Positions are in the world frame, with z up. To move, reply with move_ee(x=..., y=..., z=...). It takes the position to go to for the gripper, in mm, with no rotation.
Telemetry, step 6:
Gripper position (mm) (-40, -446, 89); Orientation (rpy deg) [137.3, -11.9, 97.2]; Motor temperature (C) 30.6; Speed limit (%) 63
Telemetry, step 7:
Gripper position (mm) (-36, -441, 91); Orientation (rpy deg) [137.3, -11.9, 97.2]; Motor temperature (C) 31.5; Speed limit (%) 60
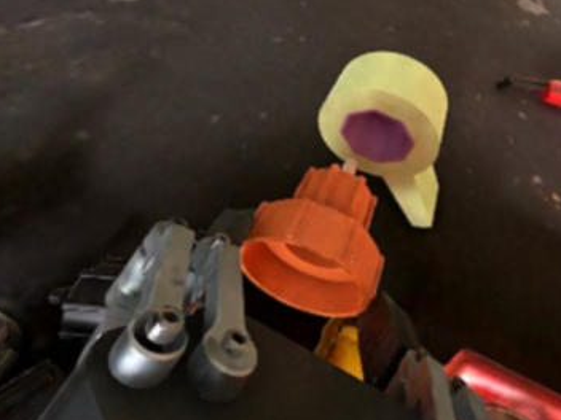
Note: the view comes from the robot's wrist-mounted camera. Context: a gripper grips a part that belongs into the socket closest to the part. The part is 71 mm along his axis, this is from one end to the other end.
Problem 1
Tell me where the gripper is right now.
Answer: (-36, -441, 91)

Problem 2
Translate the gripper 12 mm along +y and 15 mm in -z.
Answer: move_ee(x=-36, y=-429, z=76)
